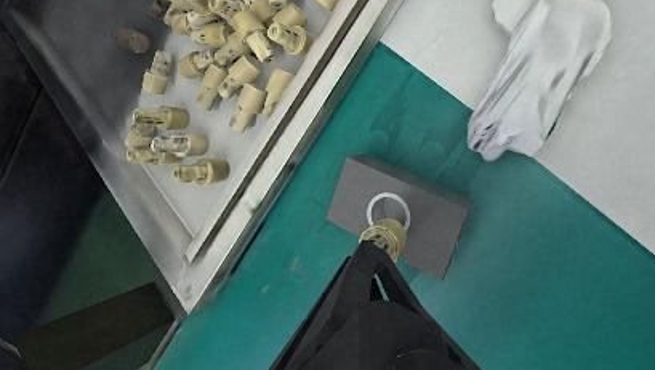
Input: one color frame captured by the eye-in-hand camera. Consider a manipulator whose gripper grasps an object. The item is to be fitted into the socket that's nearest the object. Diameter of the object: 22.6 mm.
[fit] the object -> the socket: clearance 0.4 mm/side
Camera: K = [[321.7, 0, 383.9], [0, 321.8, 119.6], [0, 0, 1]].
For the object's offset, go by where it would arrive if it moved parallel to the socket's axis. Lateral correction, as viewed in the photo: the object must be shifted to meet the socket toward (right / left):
Left
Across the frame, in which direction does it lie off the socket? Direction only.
right
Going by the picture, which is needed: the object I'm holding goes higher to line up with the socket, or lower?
higher
